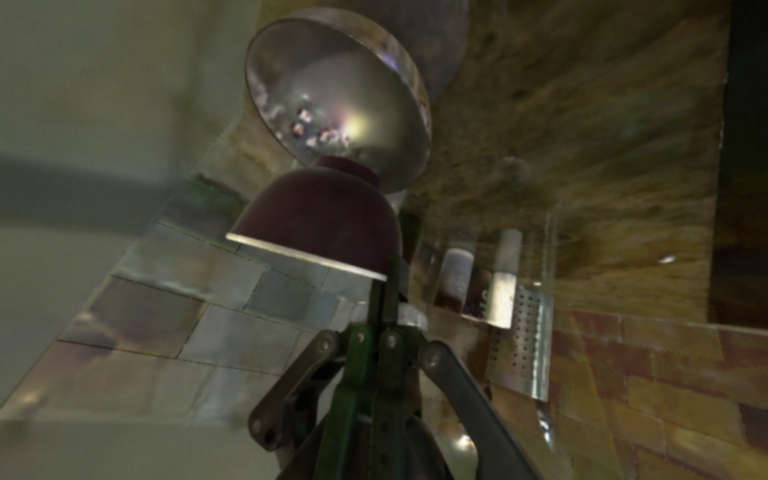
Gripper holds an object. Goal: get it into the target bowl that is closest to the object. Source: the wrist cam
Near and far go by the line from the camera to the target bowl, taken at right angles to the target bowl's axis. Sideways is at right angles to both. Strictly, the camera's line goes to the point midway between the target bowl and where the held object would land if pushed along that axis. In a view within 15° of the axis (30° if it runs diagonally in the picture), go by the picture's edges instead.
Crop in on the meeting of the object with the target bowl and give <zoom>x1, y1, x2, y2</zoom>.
<zoom>120, 0, 540, 420</zoom>
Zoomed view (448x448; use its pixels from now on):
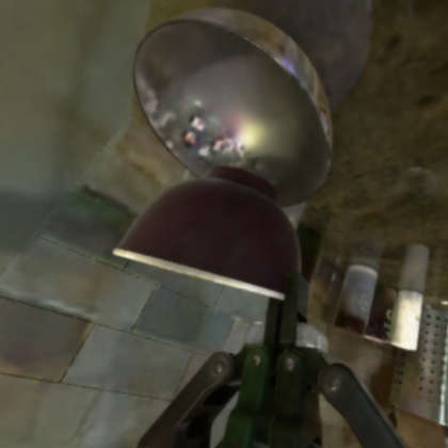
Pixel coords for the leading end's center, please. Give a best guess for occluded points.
[243, 187]
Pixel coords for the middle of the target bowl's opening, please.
[233, 146]
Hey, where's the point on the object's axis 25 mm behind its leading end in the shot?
[233, 220]
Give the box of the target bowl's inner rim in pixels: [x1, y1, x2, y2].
[134, 23, 328, 206]
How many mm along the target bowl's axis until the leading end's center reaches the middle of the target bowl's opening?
10.9 mm
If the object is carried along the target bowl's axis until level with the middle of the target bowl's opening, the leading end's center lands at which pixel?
[249, 175]
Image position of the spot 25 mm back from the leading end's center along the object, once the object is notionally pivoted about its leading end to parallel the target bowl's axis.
[229, 217]
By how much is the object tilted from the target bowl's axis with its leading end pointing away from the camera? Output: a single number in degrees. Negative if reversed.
-8
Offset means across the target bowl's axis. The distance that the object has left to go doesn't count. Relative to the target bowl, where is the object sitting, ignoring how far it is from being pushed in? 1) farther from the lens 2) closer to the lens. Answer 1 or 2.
1
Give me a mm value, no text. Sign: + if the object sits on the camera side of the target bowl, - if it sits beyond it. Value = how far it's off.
-18.4
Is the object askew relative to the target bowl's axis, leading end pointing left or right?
Left
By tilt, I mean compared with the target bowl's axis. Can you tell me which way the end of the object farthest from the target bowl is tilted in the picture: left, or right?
Right
